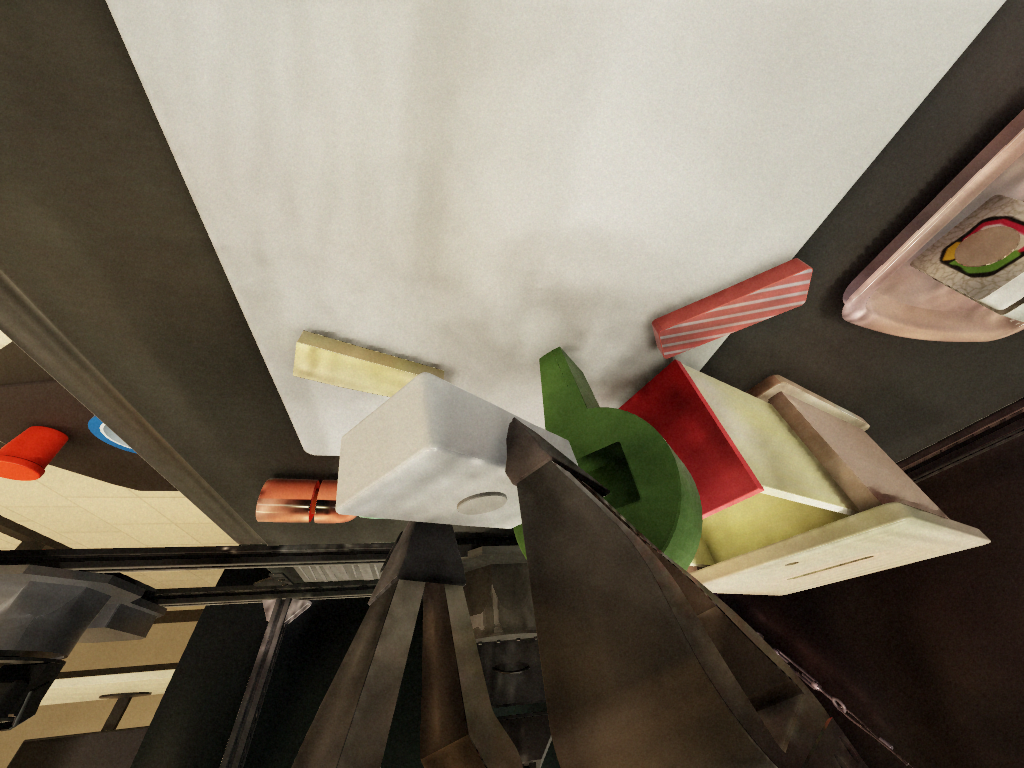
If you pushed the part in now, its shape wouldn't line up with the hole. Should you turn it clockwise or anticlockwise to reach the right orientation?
Turn it clockwise.
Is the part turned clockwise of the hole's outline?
No.
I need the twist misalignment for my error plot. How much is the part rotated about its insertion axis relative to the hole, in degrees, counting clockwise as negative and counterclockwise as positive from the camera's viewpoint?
3°
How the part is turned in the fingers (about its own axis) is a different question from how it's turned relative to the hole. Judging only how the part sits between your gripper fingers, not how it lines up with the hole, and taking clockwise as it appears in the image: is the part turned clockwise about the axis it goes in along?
Yes
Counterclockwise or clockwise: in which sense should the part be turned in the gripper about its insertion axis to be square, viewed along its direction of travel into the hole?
Counterclockwise
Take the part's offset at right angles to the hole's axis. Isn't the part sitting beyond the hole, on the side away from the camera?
Yes
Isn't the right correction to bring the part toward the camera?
Yes
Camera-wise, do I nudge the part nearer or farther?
nearer
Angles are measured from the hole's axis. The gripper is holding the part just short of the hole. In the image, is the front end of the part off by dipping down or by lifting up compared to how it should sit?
up
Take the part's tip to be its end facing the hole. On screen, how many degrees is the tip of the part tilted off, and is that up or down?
8°, up
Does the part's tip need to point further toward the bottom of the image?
Yes
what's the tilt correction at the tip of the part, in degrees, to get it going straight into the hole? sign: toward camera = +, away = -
+7°
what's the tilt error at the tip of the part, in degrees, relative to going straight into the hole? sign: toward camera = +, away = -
-7°
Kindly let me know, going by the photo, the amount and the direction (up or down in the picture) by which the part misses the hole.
Down, 9 mm
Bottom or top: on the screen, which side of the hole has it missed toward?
bottom
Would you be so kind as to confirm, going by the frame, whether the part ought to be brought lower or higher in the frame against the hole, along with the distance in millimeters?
Higher, 9 mm
